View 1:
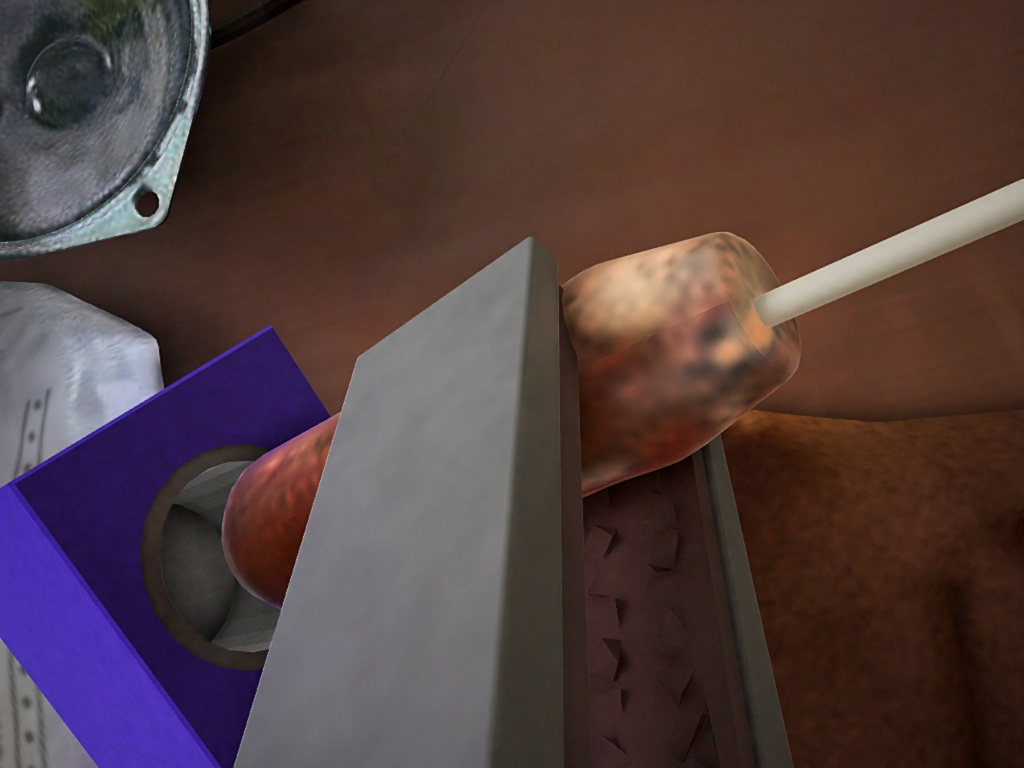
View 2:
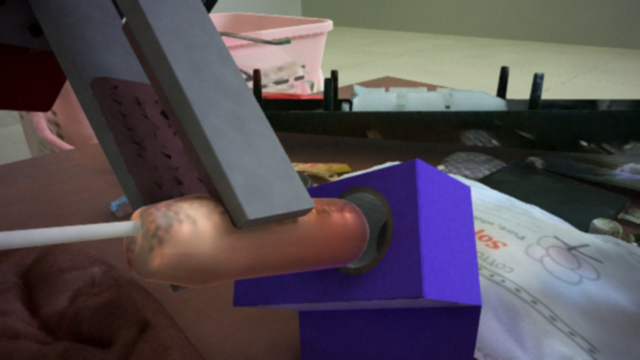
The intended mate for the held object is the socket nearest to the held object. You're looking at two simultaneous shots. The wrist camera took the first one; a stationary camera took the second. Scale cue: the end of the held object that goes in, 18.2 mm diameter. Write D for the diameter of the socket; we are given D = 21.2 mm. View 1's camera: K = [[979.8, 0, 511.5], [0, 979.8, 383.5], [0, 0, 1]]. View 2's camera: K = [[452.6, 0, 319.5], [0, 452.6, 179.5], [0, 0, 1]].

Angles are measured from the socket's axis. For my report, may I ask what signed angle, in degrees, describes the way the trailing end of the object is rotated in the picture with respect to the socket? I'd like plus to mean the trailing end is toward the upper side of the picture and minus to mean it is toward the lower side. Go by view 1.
+6°
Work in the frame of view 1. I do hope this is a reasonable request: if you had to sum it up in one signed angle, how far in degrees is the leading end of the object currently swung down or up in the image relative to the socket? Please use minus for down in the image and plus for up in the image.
-6°
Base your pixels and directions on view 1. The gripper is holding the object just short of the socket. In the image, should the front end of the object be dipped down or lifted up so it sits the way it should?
up
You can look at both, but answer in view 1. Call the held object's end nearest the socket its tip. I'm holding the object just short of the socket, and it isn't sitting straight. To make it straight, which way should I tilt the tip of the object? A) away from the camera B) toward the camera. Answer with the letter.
A
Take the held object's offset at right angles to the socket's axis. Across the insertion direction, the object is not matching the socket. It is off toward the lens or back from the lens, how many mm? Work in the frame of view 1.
Back from the lens, 0.9 mm.
